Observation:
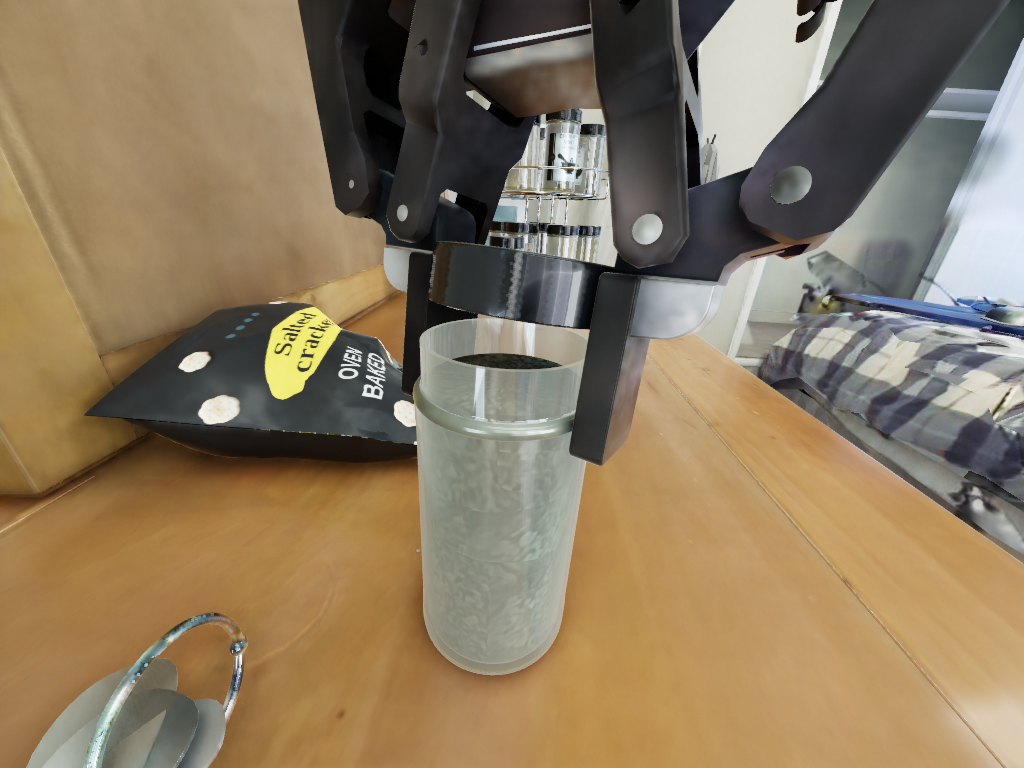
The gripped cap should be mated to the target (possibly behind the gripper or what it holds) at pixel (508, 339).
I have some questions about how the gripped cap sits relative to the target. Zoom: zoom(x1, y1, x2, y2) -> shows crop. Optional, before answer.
zoom(350, 160, 710, 520)
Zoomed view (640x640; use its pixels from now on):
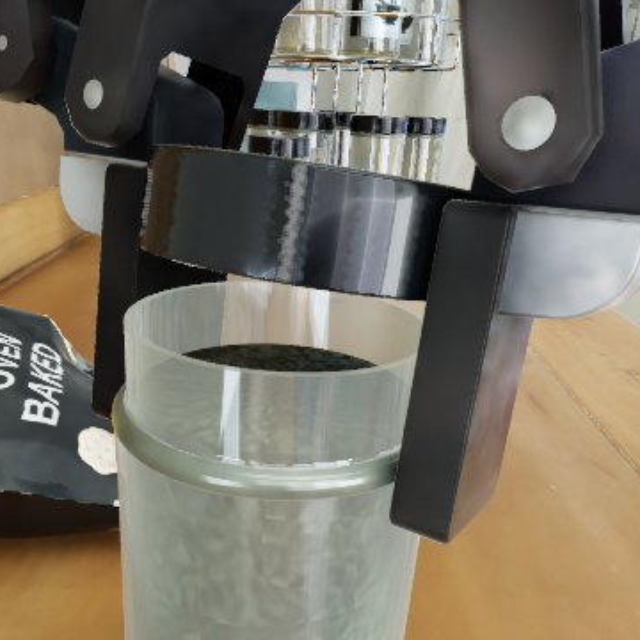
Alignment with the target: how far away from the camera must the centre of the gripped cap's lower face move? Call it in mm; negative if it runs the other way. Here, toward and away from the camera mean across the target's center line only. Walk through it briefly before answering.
Leading end at (308, 269), target at (282, 319)
Gap along the axis ≈ 5.4 mm
Pushed straight on, it lands at (306, 308)
Its miss has a component of 11.8 px away from the camera
Scale that way ≈ 2.13 px/mm
Offset = 11.8 / 2.13 = 5.5 mm
Answer: -5.5
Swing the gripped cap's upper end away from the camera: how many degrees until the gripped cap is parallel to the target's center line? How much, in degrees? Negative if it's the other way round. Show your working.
Leading end at (308, 269)
10 mm back along its center line: (321, 192)
If it were straight, that would be at (314, 192)
The difference has a component of 1.3 px away from the camera
At about 0.95 px/mm, that's 1.3 / 0.95 = 1.4 mm
Its upper end leans asin(1.4 / 10) = 8° that way, so its leading end points towards the camera
Answer: -8
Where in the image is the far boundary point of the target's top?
(286, 281)
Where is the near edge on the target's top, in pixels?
(275, 375)
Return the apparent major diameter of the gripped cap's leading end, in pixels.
343
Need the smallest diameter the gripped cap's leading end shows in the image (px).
31
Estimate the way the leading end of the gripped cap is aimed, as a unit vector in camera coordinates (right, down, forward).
[-0.15, 0.95, 0.27]
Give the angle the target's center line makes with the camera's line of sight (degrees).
73
